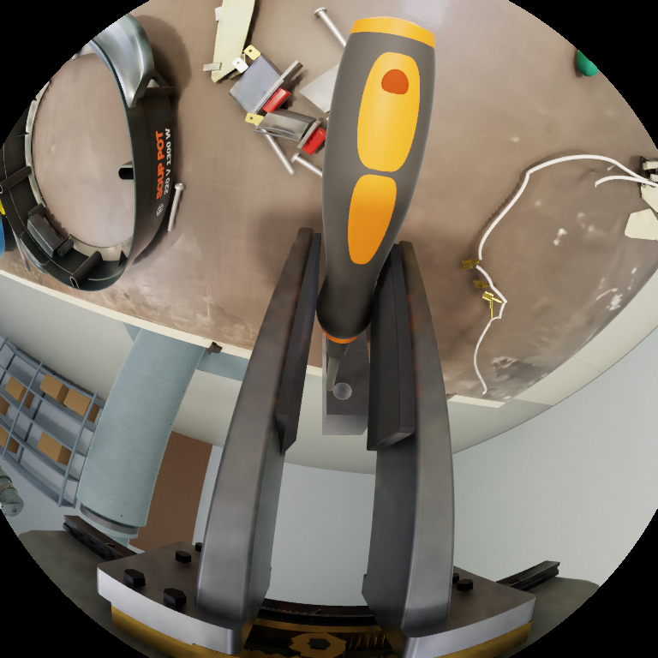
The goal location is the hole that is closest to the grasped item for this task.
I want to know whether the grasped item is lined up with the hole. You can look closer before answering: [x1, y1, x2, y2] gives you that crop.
[280, 340, 380, 440]
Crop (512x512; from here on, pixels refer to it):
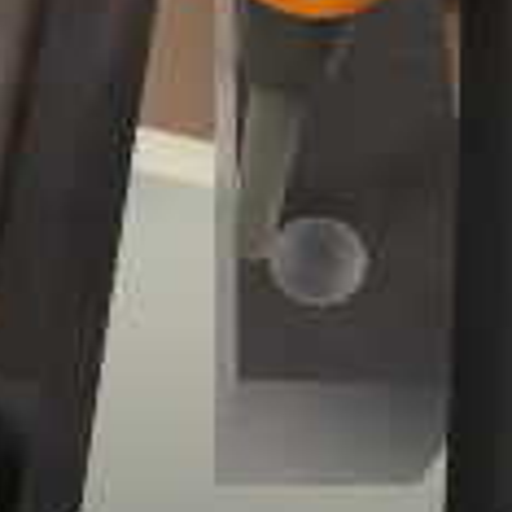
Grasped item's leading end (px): (246, 256)
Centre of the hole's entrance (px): (318, 259)
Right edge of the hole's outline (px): (362, 269)
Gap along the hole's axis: 0.2 mm
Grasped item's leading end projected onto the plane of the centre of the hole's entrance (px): (246, 257)
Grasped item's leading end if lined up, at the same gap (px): (318, 258)

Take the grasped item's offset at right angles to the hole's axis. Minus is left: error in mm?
-8.1 mm

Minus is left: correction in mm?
8.1 mm

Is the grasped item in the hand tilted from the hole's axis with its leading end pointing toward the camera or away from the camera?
Away

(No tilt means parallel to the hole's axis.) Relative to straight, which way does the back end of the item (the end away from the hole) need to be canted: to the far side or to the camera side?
Far side
